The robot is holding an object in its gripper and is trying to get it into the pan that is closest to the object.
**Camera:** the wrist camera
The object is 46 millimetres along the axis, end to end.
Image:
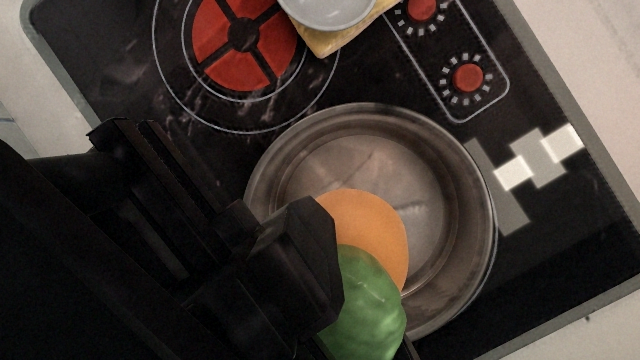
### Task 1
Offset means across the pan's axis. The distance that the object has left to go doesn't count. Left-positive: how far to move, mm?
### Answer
-4.9 mm

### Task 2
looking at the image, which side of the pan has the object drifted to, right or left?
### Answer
left

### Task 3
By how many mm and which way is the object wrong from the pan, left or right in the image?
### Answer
4.9 mm left

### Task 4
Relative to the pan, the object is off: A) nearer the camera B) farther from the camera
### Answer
A

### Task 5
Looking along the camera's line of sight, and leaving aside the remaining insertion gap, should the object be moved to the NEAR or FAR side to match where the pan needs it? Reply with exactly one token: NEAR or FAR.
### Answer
FAR

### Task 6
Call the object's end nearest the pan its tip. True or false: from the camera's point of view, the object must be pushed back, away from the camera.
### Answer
True

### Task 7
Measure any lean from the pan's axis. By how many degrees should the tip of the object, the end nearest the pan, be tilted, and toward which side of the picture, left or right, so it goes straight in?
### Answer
6° to the left

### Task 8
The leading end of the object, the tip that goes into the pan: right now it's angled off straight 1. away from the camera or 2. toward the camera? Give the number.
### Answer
2
